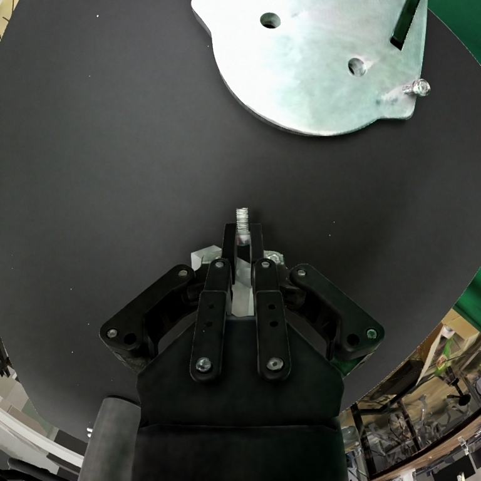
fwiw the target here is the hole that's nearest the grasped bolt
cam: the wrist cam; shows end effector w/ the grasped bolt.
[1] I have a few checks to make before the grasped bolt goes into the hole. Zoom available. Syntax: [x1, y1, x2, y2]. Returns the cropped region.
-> [190, 190, 310, 310]
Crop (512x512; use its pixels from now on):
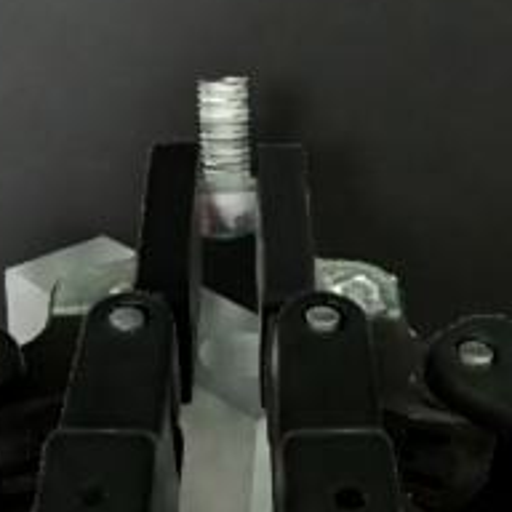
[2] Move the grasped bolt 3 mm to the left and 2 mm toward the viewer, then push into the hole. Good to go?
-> Not yet. That move goes the wrong way. Swing the grasped bolt's rear end 4.3° to the right and 11.1° toward the viewer, pivoting on its leading end. Move the grasped bolt 3 mm to the right and 2 mm toward the viewer. Then guide it straight in.
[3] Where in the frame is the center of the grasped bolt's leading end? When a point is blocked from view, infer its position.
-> x=227, y=230
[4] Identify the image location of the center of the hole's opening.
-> x=241, y=353
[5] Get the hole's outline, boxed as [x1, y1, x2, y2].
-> [198, 331, 284, 377]
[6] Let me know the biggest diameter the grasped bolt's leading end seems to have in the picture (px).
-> 80 px
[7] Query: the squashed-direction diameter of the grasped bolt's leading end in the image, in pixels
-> 19 px
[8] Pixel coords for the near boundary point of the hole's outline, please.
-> x=240, y=377
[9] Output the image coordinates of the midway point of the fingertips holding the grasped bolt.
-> x=227, y=191
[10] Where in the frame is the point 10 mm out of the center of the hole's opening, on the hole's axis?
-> x=244, y=301
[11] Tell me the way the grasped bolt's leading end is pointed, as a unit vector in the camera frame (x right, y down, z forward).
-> [0.03, 0.97, 0.22]
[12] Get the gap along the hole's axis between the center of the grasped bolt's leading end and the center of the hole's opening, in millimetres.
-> 22 mm
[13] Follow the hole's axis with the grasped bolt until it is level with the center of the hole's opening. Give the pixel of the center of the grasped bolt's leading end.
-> x=222, y=346
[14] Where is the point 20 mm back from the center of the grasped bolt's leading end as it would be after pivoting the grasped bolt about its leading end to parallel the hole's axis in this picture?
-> x=232, y=112
